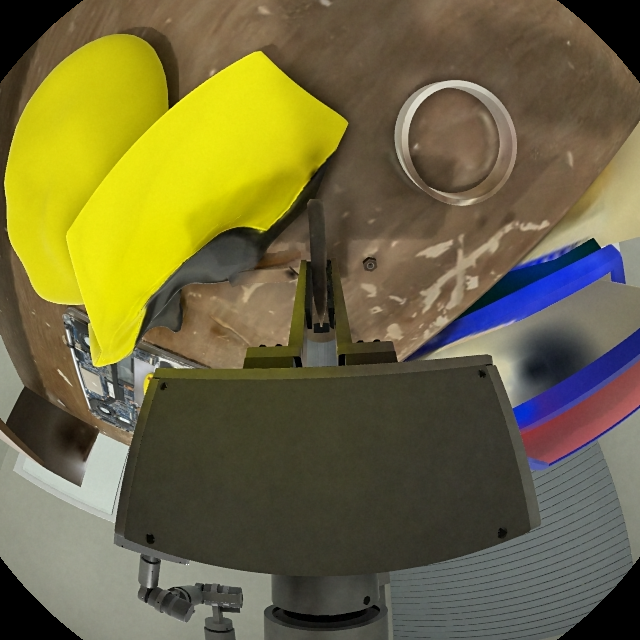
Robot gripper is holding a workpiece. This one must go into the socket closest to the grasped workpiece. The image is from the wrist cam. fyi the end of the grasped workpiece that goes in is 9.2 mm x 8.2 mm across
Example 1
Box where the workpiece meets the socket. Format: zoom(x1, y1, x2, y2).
zoom(270, 250, 370, 350)
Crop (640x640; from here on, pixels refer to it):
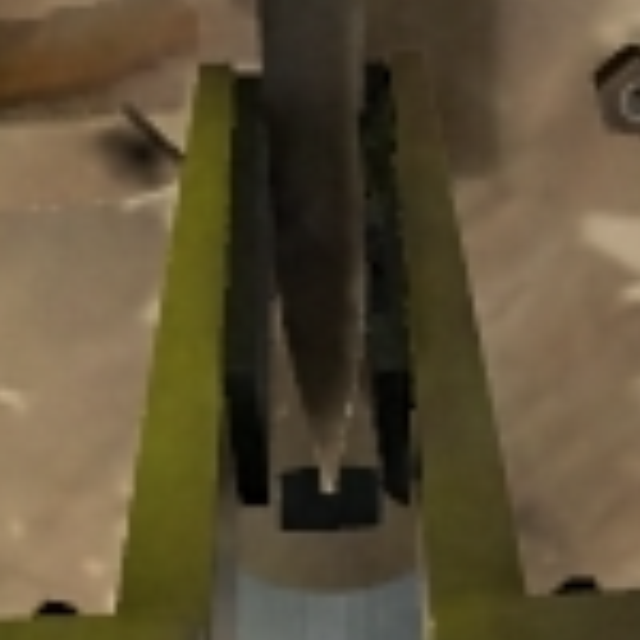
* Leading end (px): [334, 470]
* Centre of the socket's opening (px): [330, 496]
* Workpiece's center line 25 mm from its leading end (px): [326, 326]
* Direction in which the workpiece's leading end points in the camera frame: [0.04, 0.71, 0.70]
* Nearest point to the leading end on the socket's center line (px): [329, 468]
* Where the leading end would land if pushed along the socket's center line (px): [335, 498]
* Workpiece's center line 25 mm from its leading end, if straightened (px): [329, 320]
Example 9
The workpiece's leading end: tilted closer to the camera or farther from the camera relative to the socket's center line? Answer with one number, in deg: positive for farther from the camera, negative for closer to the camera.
2.6
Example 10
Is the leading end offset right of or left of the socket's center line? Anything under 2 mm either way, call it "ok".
ok
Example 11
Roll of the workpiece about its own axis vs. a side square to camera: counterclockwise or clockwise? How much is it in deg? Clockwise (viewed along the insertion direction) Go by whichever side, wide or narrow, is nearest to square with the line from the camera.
Can't tell exactly from this view: probably between 38.0° clockwise and 6.0° clockwise. A closer look or another angle would help.
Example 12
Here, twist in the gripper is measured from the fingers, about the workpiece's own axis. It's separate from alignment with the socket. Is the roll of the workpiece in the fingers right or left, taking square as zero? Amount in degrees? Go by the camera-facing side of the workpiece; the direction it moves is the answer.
Hard to tell from this view: probably between 37.0° left and 5.0° left. A closer look or another angle would help.
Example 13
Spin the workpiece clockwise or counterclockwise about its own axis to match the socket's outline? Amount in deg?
Hard to tell from this view: somewhere between 9.0° clockwise and 23.0° counterclockwise. A closer look or another angle would help.
